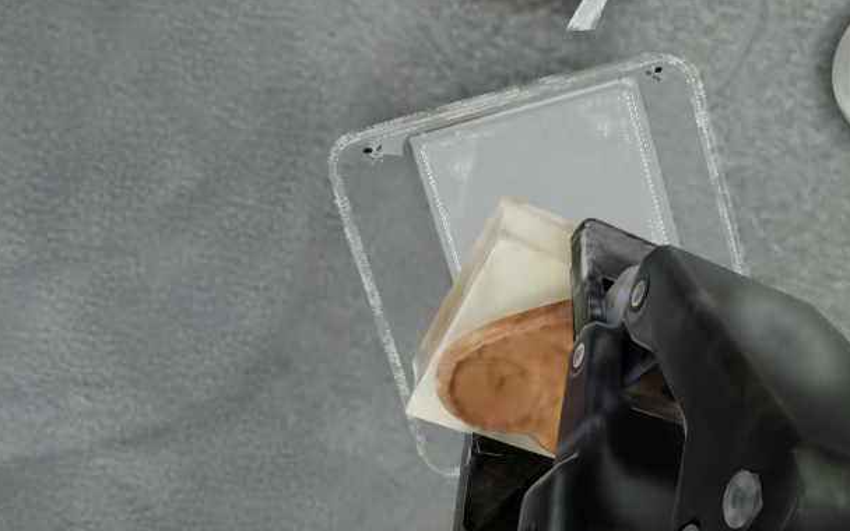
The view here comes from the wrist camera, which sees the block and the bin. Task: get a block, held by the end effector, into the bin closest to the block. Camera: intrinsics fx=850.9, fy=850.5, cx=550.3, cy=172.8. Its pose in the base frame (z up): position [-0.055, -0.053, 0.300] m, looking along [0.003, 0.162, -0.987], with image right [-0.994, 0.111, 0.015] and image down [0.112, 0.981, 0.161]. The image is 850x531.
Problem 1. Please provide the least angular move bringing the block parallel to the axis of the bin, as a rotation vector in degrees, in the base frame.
[20, -1, 0]

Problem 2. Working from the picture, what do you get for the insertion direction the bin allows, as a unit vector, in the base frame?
[0.00, 0.00, -1.00]

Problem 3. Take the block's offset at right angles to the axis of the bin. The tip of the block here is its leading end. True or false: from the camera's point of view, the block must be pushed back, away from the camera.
False

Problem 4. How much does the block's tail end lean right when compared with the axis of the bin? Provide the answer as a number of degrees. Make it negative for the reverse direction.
0

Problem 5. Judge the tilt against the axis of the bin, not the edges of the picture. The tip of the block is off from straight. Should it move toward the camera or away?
away

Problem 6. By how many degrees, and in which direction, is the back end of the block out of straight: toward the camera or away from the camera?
20°, away from the camera
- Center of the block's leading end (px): [555, 317]
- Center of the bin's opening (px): [553, 273]
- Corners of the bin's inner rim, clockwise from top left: [331, 151], [680, 53], [764, 388], [436, 476]
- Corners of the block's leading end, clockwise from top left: [501, 192], [705, 273], [602, 422], [412, 358]
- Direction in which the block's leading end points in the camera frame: [-0.04, -0.49, 0.87]
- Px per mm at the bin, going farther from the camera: 3.6
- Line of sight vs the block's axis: 39°
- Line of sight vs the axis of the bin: 16°
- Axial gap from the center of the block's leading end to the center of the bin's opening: 32.7 mm
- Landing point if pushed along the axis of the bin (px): [553, 277]
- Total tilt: 20°
